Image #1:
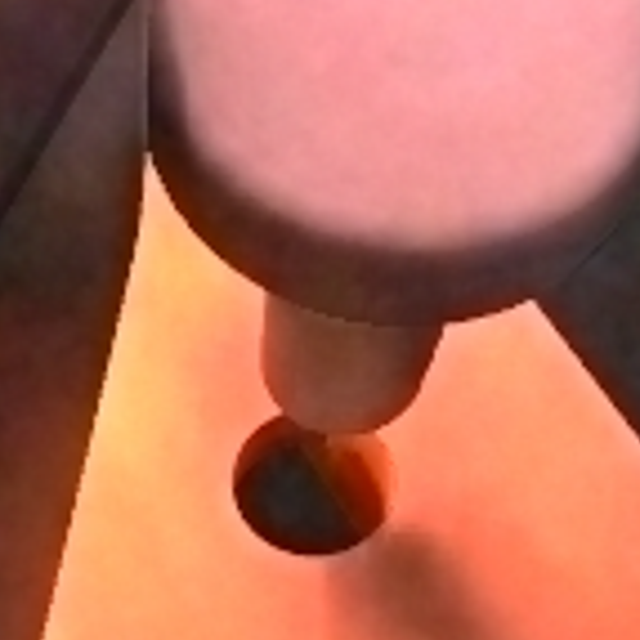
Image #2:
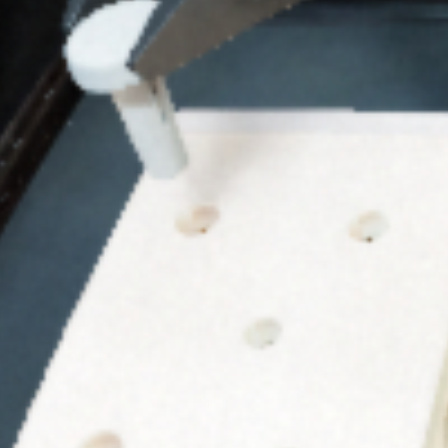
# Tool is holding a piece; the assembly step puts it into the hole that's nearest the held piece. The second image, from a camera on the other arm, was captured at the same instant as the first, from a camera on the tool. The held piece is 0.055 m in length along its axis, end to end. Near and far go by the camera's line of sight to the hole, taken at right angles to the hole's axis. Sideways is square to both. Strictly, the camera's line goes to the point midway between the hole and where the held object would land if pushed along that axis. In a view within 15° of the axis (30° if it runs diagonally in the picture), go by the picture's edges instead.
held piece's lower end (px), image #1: [342, 362]
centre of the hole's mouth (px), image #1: [314, 481]
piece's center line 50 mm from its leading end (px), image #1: [408, 56]
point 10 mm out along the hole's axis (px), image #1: [320, 450]
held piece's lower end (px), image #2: [168, 166]
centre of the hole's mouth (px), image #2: [197, 218]
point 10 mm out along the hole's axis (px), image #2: [189, 197]
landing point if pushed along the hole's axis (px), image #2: [189, 223]
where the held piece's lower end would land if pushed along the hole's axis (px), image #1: [322, 454]
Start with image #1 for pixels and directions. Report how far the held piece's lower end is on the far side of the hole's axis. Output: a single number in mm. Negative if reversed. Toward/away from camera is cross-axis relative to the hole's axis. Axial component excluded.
3.0
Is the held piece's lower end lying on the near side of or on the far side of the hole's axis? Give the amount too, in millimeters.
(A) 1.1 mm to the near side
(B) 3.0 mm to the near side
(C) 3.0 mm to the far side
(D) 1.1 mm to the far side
C
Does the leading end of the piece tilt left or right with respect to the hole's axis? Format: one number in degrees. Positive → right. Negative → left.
-0.3
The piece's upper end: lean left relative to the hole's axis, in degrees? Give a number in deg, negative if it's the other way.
-0.3
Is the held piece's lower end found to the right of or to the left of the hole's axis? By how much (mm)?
right, 0.3 mm
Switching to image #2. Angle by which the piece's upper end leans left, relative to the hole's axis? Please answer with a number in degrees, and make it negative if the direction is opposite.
1.2
